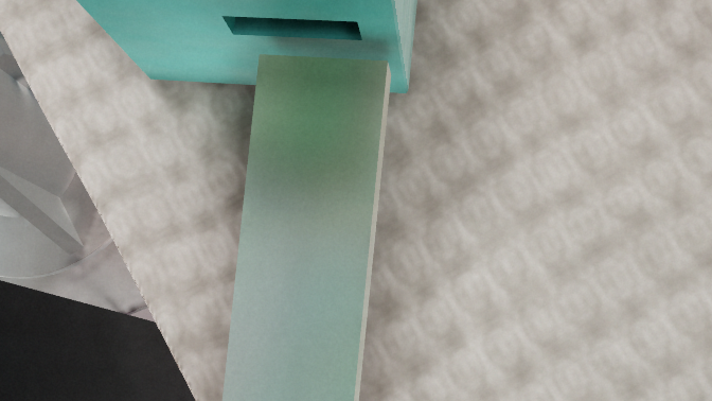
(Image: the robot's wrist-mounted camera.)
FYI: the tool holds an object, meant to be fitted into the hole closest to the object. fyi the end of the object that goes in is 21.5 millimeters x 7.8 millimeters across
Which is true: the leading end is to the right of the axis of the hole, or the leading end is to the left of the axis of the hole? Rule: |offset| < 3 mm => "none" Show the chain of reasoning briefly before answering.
Leading end at [325, 64], hole at [292, 28]
Gap along the axis ≈ 4.2 mm
Pushed straight in, it lands at [328, 40]
Its miss has a component of 36.7 px to the right
Scale that way ≈ 5.99 px/mm
Offset = 36.7 / 5.99 = 6.1 mm
Answer: Right

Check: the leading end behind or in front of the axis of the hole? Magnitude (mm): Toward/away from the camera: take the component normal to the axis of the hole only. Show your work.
Leading end at [325, 64], hole at [292, 28]
Gap along the axis ≈ 4.2 mm
Pushed straight in, it lands at [328, 40]
Its miss has a component of 7.9 px away from the viewer
Scale that way ≈ 2.04 px/mm
Offset = 7.9 / 2.04 = 3.9 mm
Answer: 3.9 mm behind

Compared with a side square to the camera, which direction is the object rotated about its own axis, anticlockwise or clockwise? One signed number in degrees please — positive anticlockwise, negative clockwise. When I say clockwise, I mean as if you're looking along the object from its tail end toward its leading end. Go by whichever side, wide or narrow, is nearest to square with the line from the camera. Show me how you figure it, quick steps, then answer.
Across its leading end, its midline runs from [263, 61] to [389, 66]
Square to the camera, that would run from [262, 58] to [389, 70]
So it's rolled about 9° anticlockwise
Answer: 9

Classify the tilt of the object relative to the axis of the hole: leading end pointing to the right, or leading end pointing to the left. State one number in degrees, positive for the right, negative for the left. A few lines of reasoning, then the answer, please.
Leading end at [325, 64]
50 mm back along its center line: [295, 360]
If it were straight, that would be at [293, 360]
The difference has a component of 2.4 px to the right
At about 6.13 px/mm, that's 2.4 / 6.13 = 0.4 mm
Its tail end leans asin(0.4 / 50) = 0° that way
Answer: 0

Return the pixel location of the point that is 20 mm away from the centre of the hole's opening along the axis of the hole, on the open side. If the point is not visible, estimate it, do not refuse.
[279, 146]

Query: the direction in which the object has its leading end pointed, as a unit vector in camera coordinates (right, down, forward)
[0.11, -0.99, 0.10]

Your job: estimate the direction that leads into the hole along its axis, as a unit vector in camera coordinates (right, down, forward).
[0.11, -0.99, 0.11]
